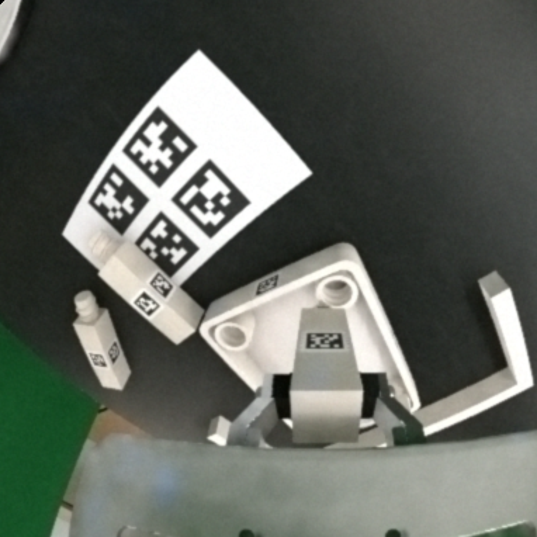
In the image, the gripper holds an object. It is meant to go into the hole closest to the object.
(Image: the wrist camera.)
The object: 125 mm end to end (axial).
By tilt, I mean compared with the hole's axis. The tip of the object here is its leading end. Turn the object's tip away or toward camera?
toward
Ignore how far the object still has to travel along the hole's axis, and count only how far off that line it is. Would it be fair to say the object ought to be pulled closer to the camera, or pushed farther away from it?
pulled
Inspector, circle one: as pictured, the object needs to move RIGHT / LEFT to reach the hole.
Right
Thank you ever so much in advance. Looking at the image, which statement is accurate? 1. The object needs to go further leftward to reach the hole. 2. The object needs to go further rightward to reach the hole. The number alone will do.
2
